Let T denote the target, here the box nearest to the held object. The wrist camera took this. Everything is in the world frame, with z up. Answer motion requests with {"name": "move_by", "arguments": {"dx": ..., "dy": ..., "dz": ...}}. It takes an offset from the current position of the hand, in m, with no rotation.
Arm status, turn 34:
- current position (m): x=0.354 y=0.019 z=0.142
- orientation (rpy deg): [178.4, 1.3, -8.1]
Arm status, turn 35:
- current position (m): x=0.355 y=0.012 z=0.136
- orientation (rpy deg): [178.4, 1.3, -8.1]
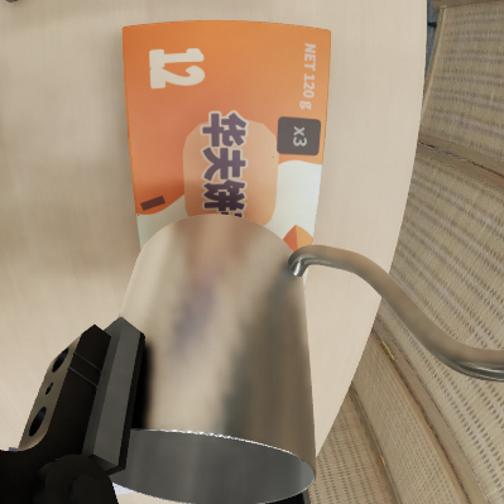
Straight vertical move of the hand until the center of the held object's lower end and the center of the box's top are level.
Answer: {"name": "move_by", "arguments": {"dx": 0.000, "dy": 0.000, "dz": -0.027}}
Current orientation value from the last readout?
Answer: [178.4, 1.3, -8.1]
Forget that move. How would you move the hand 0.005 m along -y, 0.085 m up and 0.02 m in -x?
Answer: {"name": "move_by", "arguments": {"dx": -0.020, "dy": -0.005, "dz": 0.085}}
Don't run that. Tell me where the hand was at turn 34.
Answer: x=0.354 y=0.019 z=0.142
